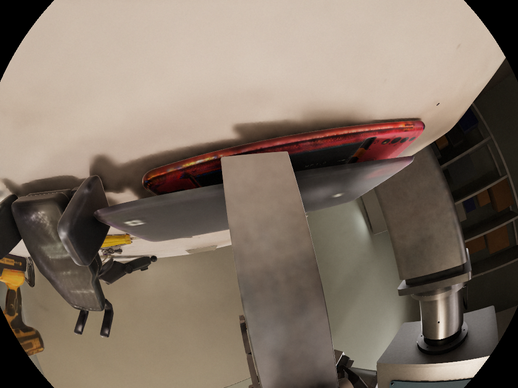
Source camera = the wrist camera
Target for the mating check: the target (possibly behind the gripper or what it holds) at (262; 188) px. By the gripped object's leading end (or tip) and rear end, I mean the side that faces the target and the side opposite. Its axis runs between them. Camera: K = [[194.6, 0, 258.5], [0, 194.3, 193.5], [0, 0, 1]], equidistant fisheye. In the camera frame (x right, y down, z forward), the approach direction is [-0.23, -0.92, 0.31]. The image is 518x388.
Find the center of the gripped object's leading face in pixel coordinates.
(267, 206)
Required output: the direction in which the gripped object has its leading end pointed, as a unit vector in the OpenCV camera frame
[-0.23, -0.92, 0.31]
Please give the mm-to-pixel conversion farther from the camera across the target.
0.6
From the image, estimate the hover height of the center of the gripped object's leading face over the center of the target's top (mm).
12 mm
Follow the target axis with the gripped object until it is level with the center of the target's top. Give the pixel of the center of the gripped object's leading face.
(262, 186)
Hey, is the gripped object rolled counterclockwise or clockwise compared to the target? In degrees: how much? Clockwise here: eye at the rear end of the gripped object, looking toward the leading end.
clockwise, 7°
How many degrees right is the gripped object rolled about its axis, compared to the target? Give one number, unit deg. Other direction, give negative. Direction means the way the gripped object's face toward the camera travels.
7
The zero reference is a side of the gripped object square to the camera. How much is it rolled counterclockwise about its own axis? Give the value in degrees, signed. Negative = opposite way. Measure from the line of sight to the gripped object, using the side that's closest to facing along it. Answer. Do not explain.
-12
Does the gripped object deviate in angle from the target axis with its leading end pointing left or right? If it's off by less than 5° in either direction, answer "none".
none
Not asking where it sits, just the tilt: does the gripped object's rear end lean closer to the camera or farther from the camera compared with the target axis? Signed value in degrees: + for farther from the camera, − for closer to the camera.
0
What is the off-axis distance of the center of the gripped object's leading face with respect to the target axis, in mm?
3 mm
